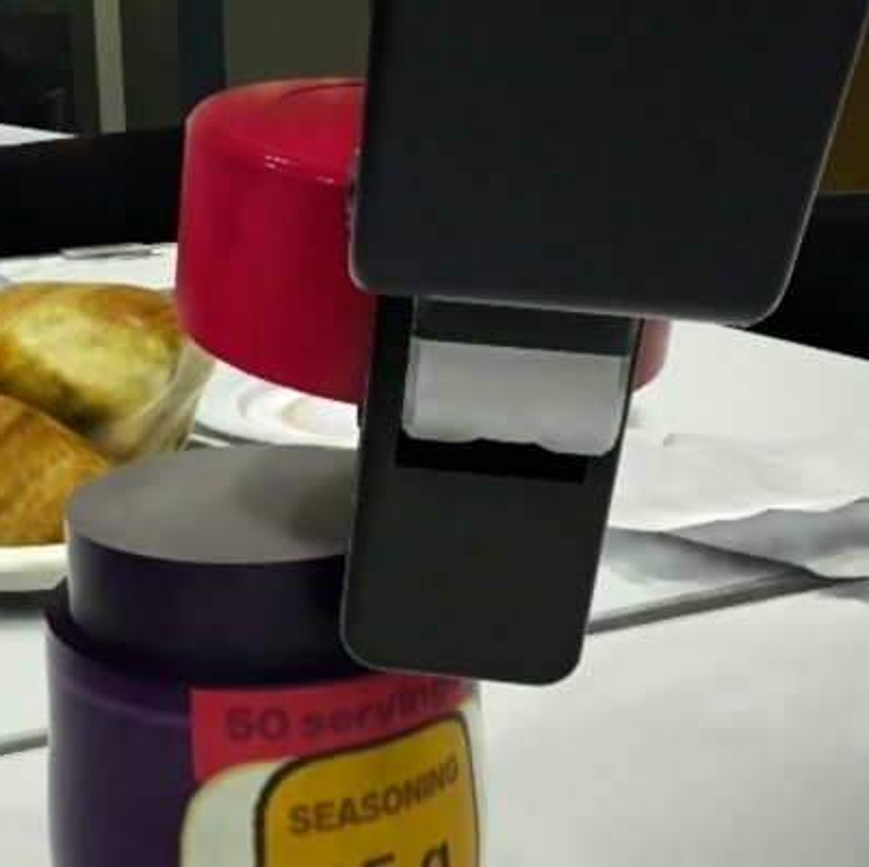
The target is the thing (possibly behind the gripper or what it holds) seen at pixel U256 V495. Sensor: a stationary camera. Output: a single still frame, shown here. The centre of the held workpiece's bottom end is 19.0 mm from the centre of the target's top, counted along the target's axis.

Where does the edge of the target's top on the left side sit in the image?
[64, 499]
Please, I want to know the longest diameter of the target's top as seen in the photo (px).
384 px
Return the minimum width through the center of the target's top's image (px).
117 px
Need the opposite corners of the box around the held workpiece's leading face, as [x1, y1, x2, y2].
[174, 249, 663, 419]
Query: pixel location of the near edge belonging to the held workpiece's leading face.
[428, 416]
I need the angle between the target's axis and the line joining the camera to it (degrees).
72°
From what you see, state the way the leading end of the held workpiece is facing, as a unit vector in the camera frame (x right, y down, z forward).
[-0.06, 0.91, 0.40]
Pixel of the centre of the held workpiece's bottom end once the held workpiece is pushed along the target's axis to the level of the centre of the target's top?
[417, 496]
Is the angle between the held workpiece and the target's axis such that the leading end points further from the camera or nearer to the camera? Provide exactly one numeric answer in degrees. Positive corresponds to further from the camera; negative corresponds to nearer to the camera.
8
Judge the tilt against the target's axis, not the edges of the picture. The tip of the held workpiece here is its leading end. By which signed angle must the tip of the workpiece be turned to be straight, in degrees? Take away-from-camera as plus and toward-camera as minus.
-8°
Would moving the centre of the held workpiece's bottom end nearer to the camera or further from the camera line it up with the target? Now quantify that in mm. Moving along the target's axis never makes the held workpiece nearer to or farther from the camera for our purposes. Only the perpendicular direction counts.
Further, 1.4 mm
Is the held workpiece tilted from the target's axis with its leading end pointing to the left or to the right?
Left
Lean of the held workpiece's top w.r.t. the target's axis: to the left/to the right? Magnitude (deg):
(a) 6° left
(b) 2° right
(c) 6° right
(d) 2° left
c
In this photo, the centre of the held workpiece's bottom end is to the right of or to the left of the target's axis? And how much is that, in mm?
Right, 17.4 mm
